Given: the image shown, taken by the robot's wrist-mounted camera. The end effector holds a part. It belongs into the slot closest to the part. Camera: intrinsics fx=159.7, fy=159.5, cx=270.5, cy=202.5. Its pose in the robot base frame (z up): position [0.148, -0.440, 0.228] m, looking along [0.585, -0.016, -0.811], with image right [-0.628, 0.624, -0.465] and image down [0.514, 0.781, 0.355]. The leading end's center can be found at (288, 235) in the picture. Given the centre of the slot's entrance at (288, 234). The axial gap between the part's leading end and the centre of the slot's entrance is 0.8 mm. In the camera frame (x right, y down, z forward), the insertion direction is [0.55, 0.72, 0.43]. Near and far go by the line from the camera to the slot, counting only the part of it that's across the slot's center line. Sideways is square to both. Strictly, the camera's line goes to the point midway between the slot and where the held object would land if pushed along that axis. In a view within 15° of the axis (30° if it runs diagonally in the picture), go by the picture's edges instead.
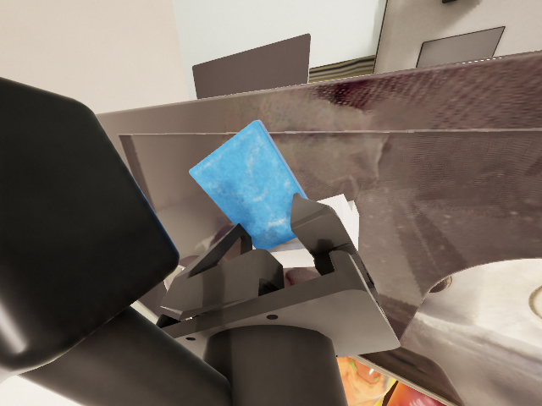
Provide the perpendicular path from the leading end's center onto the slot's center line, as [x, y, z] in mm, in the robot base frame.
[1.4, -1.0, -1.5]
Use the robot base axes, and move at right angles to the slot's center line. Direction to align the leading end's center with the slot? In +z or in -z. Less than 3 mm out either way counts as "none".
none
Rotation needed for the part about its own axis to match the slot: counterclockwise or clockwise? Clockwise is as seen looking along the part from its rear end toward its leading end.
clockwise
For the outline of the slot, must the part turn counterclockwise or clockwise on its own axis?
clockwise
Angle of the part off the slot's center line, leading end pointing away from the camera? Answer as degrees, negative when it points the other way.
-4.5
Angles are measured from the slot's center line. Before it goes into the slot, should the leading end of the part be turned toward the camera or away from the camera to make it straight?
away
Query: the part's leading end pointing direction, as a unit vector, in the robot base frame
[0.26, 0.93, -0.28]
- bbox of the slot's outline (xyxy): [257, 218, 323, 248]
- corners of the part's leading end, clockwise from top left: (262, 241), (318, 215), (322, 227), (259, 254)
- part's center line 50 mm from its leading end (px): (262, 199)
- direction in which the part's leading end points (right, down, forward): [0.54, 0.76, 0.36]
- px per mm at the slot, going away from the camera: 0.6
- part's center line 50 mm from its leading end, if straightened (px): (261, 201)
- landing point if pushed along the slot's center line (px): (289, 235)
